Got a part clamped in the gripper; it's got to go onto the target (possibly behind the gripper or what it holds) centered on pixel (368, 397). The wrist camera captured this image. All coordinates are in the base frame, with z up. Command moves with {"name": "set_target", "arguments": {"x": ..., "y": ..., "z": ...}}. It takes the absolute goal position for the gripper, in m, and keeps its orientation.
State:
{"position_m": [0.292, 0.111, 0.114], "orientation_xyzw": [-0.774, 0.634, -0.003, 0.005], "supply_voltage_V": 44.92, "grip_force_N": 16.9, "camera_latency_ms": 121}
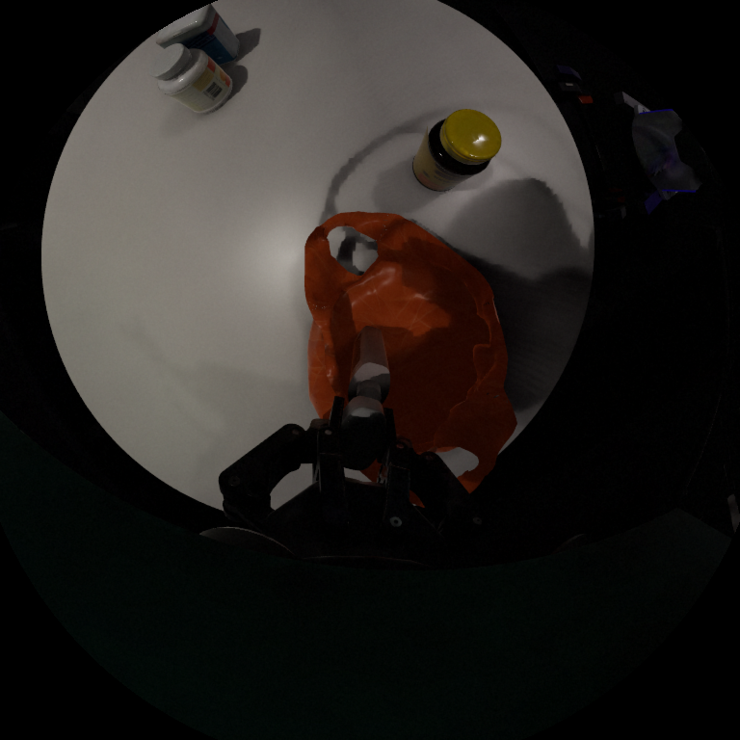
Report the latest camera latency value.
121 ms

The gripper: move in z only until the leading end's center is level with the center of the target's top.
{"name": "set_target", "arguments": {"x": 0.292, "y": 0.111, "z": 0.093}}
